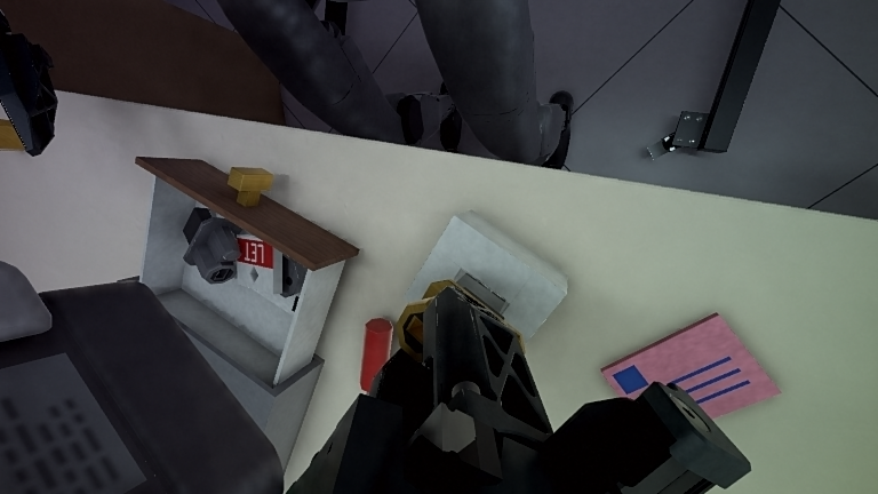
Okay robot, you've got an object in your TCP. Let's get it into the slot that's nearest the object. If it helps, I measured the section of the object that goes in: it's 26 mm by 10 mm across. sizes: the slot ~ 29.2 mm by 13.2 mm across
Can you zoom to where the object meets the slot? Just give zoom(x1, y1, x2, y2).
zoom(420, 190, 620, 390)
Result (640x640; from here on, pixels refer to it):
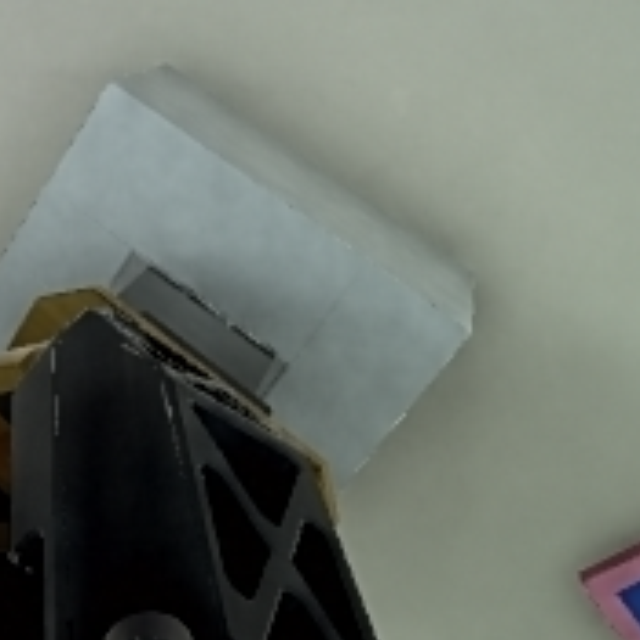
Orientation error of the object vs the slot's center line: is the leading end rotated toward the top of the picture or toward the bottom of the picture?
Down
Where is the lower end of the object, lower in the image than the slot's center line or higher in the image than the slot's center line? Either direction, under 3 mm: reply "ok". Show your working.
Leading end at (192, 382), slot at (186, 339)
Gap along the axis ≈ 5.9 mm
Pushed straight in, it lands at (201, 370)
Its miss has a component of 28.3 px toward the bottom of the picture
Scale that way ≈ 5.94 px/mm
Offset = 28.3 / 5.94 = 4.8 mm
Answer: Lower
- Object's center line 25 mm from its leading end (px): (124, 409)
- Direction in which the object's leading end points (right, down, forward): [0.47, 0.01, 0.88]
